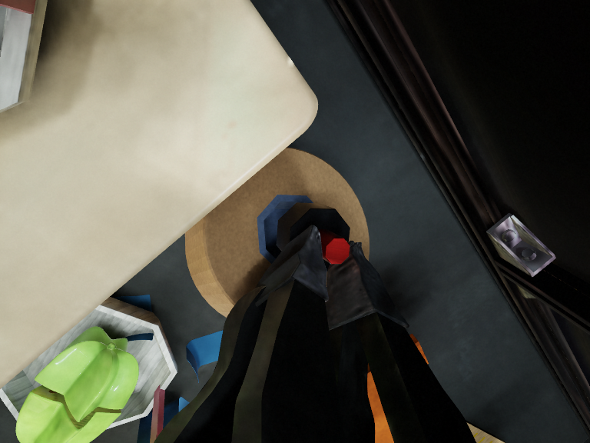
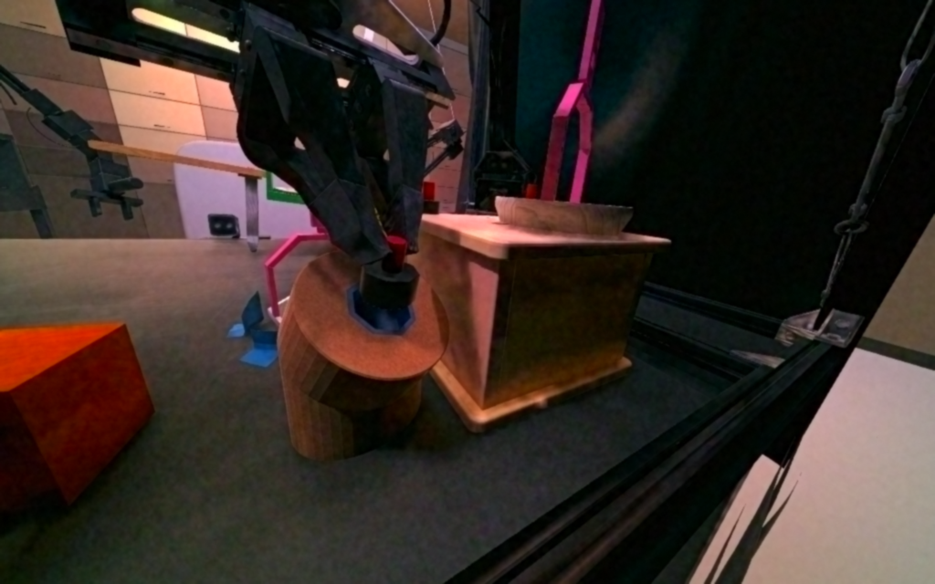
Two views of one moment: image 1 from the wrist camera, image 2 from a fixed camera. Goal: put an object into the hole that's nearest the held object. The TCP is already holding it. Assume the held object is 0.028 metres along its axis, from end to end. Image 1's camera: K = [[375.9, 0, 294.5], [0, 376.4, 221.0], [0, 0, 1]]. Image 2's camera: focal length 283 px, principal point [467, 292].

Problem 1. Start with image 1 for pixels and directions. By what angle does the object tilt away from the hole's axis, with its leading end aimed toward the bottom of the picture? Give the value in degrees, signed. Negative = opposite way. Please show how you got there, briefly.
Leading end at [305, 232]
20 mm back along its center line: [326, 244]
If it were straight, that would be at [332, 222]
The difference has a component of 18.9 px toward the bottom of the picture
At about 2.85 px/mm, that's 18.9 / 2.85 = 6.6 mm
Its rear end leans asin(6.6 / 20) = 19° that way, so its leading end points toward the top of the picture
=> -19

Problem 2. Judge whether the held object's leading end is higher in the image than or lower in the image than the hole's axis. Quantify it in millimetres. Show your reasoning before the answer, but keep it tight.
Leading end at [305, 232], hole at [295, 234]
Gap along the axis ≈ 7.3 mm
Pushed straight in, it lands at [296, 235]
Its miss has a component of 1.6 px toward the bottom of the picture
Scale that way ≈ 2.41 px/mm
Offset = 1.6 / 2.41 = 0.7 mm
=> Lower, 0.7 mm

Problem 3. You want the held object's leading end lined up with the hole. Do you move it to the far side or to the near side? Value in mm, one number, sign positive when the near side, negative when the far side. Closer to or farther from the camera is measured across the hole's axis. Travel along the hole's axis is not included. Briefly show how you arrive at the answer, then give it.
Image 1: leading end at [305, 232], hole at [295, 234]
Image 2: leading end at [387, 296], hole at [382, 305]
Let g be the gap along the axis, d the offset away from image 1's camera, and s the offset downward in image 1
s ≈ 0.7 mm
In image 1 it looks 3.7 mm out along the axis: 0.49 g + 0.87 d = 3.7
In image 2 it looks 5.0 mm out along the axis: 0.7 g - 0.71 d - 0.06 s = 5.0
Solving: g = 7.3 mm, d = 0.1 mm
=> 0.1

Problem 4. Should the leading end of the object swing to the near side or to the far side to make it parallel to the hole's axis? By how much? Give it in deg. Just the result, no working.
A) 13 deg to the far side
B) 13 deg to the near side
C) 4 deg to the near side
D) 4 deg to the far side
B
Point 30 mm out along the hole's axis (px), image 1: [335, 219]
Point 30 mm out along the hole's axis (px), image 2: [409, 264]
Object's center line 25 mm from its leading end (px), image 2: [395, 247]
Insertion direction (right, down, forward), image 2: [-0.56, 0.62, 0.55]
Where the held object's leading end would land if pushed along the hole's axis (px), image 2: [381, 305]

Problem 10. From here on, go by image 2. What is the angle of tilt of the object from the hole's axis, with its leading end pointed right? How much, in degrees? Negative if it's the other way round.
20

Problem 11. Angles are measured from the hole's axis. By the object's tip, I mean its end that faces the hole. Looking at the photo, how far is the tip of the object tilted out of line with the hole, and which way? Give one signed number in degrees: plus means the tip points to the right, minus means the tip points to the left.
20°
